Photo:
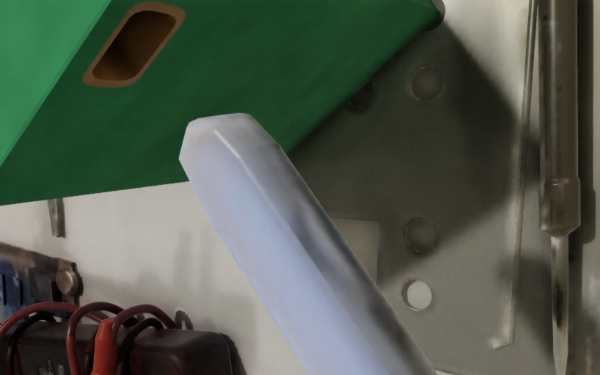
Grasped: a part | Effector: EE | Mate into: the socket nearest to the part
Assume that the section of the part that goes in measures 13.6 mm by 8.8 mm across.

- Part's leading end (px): (200, 121)
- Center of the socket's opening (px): (134, 47)
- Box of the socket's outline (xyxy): [92, 10, 175, 80]
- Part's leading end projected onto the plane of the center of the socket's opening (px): (146, 39)
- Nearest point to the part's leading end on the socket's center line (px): (187, 130)

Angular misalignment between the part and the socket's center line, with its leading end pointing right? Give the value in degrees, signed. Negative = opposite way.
-1

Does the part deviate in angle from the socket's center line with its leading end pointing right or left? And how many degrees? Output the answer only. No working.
Left, 1 degree

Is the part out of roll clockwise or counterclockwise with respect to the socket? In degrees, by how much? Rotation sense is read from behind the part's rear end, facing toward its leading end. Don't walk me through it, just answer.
Counterclockwise, 9 degrees

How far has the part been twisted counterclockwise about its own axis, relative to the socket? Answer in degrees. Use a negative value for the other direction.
+9

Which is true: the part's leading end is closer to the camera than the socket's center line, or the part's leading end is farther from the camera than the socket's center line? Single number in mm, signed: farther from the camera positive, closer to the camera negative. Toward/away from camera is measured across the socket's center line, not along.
-0.1
